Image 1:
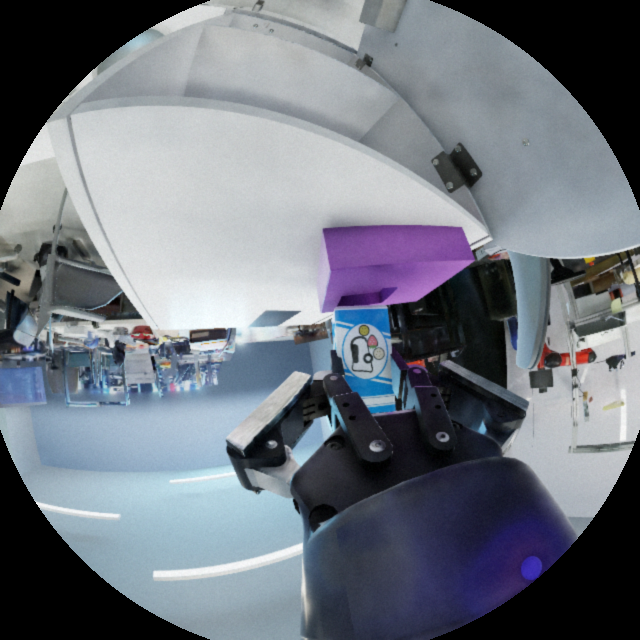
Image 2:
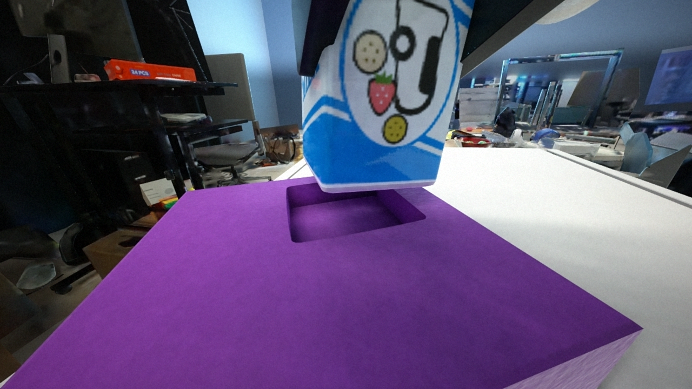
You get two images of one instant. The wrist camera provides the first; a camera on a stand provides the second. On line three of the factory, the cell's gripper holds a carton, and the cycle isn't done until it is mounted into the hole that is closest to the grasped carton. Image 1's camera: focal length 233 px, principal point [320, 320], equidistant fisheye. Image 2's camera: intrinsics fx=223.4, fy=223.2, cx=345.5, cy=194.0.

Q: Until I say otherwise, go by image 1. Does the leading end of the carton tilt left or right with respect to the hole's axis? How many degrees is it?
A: 5° right
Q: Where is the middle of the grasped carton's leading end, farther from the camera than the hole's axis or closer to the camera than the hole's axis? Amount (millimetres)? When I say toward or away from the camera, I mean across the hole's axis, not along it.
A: 2 mm farther
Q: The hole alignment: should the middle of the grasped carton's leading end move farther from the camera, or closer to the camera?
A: Closer
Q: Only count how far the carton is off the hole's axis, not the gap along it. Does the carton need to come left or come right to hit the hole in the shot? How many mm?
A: Right, 8 mm
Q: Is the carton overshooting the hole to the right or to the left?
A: left
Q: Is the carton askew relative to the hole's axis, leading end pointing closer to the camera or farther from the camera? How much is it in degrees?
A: 1° farther
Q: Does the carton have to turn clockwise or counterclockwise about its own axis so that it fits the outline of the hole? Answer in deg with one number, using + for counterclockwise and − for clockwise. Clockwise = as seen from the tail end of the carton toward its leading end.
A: -2
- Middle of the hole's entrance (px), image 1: [365, 298]
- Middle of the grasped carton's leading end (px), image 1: [357, 311]
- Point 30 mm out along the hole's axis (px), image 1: [372, 336]
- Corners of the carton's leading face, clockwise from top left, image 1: [334, 306], [387, 303], [374, 315], [331, 318]
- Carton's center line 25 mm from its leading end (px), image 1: [359, 343]
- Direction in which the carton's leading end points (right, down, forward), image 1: [-0.05, -0.98, 0.20]
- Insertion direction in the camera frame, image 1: [-0.15, -0.97, 0.20]
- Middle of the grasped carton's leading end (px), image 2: [361, 172]
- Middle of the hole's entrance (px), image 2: [345, 200]
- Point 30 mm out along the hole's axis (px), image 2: [342, 113]
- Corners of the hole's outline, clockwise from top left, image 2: [284, 186], [375, 175], [430, 219], [289, 245]
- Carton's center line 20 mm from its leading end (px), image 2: [366, 116]
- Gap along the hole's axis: 9 mm
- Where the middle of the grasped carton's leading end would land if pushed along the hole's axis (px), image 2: [361, 193]
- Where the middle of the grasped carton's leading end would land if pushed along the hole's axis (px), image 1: [355, 301]
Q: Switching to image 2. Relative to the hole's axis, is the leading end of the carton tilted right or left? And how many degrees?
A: 5° left
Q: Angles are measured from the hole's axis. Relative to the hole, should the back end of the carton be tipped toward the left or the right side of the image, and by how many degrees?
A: Toward the left side, 5 degrees
